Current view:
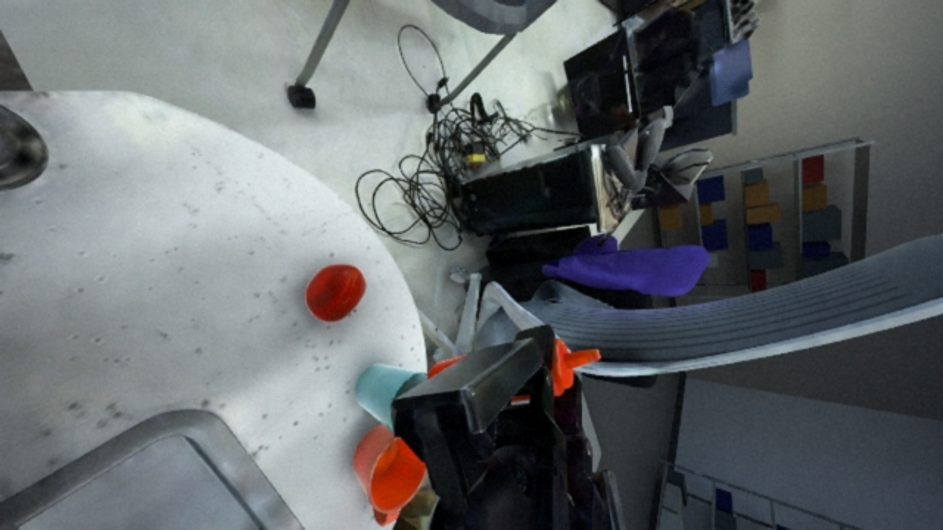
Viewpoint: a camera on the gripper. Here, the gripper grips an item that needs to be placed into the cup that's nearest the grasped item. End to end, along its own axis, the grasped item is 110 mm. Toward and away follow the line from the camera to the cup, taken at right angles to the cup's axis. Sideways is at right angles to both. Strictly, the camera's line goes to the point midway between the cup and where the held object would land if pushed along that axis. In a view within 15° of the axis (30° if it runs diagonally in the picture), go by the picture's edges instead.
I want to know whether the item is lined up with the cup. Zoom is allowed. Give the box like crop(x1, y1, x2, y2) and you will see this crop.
crop(350, 220, 660, 530)
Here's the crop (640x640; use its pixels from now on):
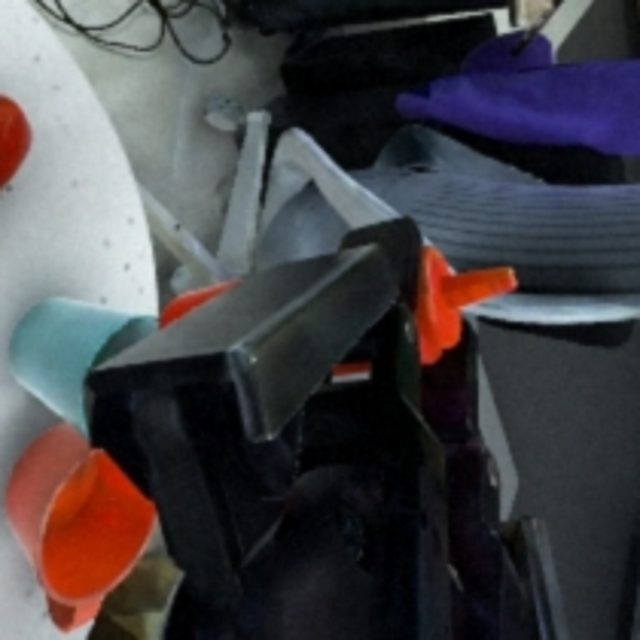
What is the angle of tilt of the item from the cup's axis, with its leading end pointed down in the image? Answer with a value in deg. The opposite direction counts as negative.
18
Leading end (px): (188, 344)
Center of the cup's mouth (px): (136, 383)
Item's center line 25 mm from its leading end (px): (246, 338)
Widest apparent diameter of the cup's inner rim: 138 px
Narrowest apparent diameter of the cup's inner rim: 93 px
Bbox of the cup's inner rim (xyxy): [82, 319, 183, 451]
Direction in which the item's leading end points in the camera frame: [-0.82, 0.30, 0.49]
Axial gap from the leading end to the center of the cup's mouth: 24 mm
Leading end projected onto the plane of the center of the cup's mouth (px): (145, 329)
